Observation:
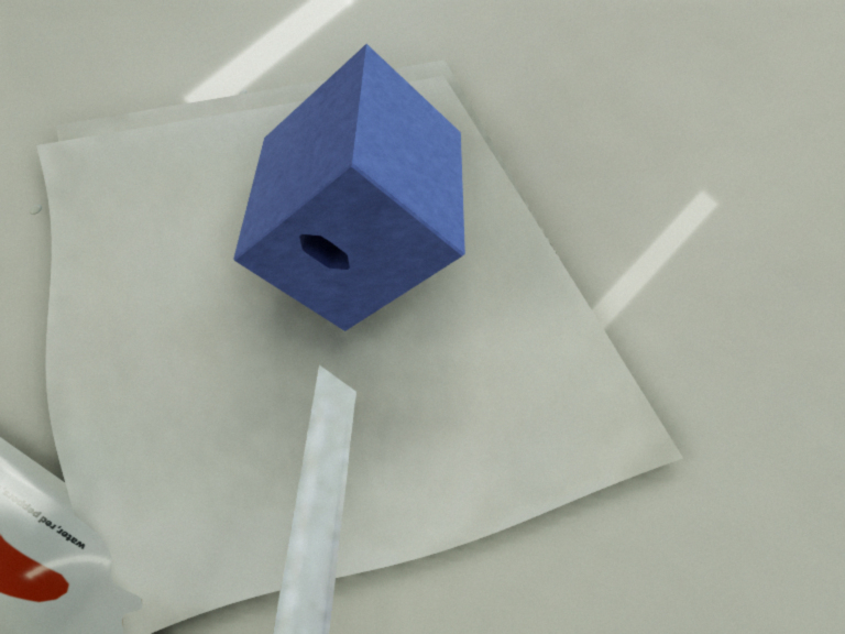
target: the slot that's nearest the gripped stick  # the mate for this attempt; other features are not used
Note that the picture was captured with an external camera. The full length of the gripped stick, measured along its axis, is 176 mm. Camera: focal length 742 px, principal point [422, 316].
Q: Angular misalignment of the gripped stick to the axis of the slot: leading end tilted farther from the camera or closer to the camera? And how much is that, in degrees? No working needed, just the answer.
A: farther, 9°

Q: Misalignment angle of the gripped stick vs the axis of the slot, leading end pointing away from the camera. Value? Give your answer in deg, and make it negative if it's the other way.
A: 9

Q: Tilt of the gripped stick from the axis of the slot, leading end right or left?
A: right

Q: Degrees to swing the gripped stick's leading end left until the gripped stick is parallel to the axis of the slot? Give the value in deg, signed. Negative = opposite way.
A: 2

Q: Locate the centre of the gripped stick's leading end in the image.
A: [337, 378]

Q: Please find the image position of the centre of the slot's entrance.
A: [325, 252]

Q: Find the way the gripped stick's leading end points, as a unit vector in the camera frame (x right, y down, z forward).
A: [0.01, -0.65, 0.76]

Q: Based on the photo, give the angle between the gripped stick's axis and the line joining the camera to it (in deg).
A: 45°

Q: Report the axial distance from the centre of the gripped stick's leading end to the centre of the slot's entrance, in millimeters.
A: 30 mm

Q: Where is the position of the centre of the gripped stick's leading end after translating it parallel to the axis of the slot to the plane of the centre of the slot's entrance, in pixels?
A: [351, 253]

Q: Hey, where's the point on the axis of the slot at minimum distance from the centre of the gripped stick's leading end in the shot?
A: [307, 377]
